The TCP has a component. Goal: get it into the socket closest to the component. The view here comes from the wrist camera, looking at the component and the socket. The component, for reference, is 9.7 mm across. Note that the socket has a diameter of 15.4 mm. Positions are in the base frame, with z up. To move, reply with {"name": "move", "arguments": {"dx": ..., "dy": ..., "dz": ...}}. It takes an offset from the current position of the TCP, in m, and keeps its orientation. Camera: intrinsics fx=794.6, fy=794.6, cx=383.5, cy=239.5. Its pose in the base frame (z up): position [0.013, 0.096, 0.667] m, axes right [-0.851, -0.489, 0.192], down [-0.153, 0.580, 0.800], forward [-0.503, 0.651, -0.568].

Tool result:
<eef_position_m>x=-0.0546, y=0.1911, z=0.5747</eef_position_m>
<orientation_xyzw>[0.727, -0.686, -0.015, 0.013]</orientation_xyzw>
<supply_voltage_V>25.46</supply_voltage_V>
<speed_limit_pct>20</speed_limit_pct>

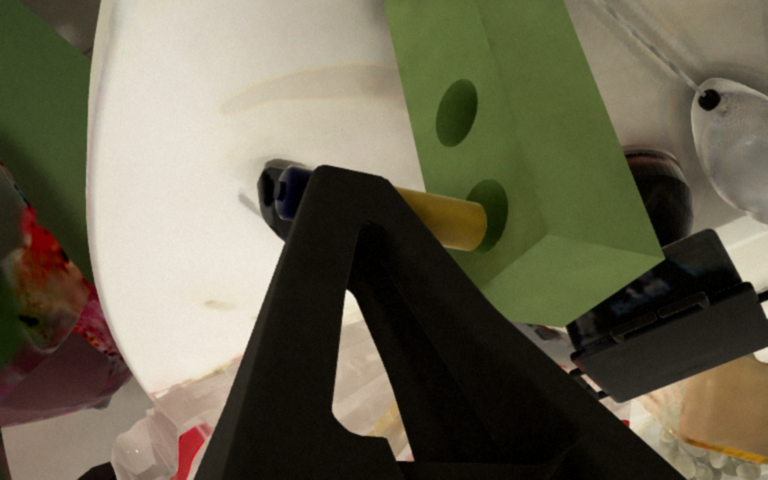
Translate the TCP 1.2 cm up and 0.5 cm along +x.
{"name": "move", "arguments": {"dx": 0.0050, "dy": 0.0000, "dz": 0.0120}}

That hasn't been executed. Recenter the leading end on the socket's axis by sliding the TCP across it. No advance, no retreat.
{"name": "move", "arguments": {"dx": 0.0000, "dy": -0.0004, "dz": -0.0031}}
